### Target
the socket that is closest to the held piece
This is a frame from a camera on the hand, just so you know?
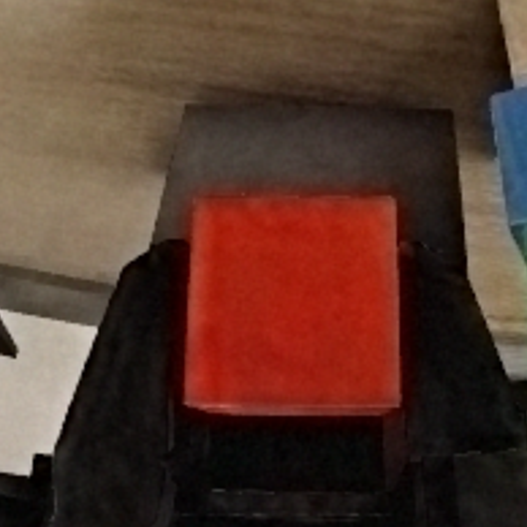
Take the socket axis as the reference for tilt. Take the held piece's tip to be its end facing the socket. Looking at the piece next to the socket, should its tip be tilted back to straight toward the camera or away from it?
Its tip should be tilted back toward the camera.
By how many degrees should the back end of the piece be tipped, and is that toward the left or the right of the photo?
2.7°, toward the right.
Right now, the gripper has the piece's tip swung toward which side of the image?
Right
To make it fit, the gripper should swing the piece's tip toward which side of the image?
Left
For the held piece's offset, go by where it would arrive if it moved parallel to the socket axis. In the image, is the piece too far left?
No
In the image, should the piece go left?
Yes
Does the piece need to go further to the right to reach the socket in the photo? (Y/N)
N
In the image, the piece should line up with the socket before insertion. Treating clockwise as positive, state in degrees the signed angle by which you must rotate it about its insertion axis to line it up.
+2.7°
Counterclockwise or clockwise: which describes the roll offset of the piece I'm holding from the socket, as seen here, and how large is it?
Counterclockwise, 2.7°.
